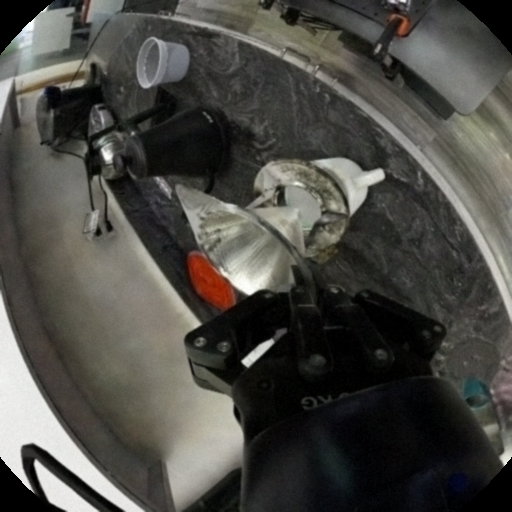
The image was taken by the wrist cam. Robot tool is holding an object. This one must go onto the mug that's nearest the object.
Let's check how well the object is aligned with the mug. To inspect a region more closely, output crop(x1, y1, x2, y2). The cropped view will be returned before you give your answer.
crop(190, 130, 410, 350)
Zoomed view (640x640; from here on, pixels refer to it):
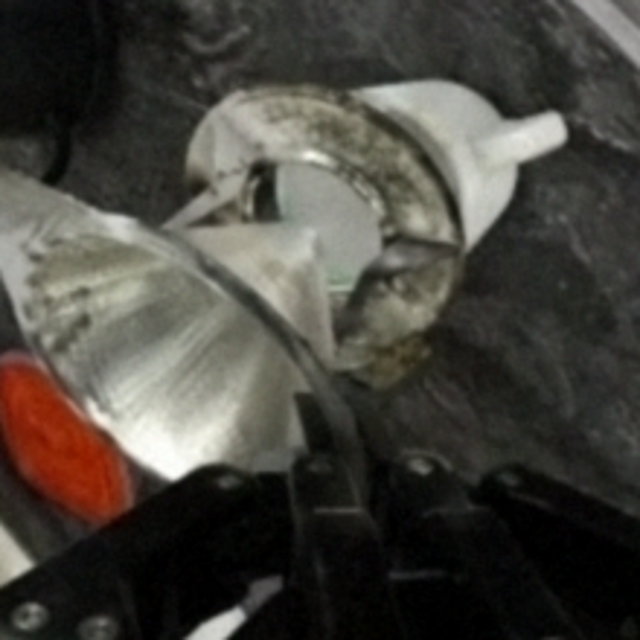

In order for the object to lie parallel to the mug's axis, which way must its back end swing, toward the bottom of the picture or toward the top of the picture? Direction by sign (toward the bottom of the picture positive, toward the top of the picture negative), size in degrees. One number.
-13.2

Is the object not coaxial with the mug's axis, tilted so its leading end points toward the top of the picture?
yes

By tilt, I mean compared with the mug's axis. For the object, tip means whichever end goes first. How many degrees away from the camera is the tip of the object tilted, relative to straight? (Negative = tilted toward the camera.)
-6.1°
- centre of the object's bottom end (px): x=316, y=225
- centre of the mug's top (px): x=365, y=200
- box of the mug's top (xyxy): [274, 93, 470, 301]
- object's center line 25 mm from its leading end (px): x=280, y=268
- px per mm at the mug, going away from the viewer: 2.3
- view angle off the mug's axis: 30.2°
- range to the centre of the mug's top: 24.3 cm
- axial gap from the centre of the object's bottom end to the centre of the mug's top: 34 mm
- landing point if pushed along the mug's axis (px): x=362, y=199
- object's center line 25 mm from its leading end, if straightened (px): x=275, y=250
